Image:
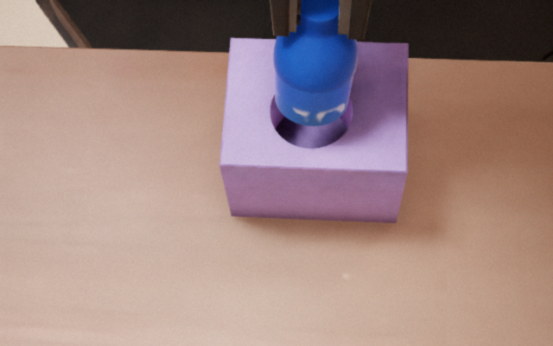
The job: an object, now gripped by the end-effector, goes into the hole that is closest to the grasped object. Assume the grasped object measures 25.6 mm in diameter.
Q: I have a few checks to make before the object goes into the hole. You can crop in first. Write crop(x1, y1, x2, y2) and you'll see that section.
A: crop(180, 0, 420, 240)
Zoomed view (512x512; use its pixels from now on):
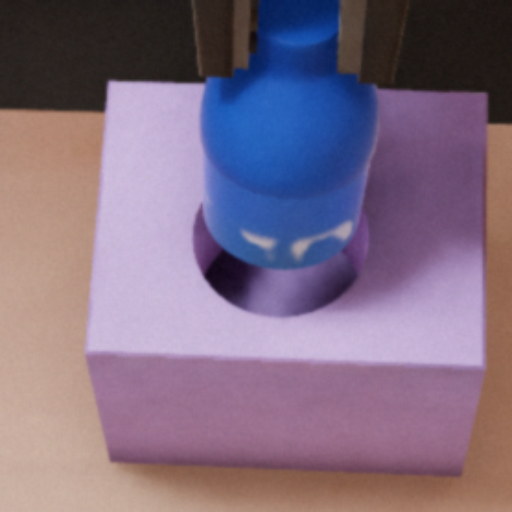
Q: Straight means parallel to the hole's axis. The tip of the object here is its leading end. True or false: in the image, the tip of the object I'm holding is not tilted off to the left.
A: False
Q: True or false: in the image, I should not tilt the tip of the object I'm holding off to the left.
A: True
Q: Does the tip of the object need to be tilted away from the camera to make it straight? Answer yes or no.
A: yes
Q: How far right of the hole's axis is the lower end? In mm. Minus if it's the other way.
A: 0.1
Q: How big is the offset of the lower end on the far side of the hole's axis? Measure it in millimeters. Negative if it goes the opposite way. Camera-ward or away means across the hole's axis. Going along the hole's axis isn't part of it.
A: -0.1
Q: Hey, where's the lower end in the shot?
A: (280, 212)
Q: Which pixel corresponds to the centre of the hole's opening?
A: (280, 236)
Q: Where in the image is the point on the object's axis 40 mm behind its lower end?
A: (298, 16)
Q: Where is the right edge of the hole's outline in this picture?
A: (369, 235)
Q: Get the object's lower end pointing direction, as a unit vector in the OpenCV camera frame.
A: [-0.03, 0.60, 0.80]
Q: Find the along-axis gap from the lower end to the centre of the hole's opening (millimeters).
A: 8.4 mm
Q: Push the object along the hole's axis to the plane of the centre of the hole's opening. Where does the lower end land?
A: (281, 237)
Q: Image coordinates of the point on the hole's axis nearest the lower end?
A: (280, 211)
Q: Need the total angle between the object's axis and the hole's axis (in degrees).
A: 14.9°
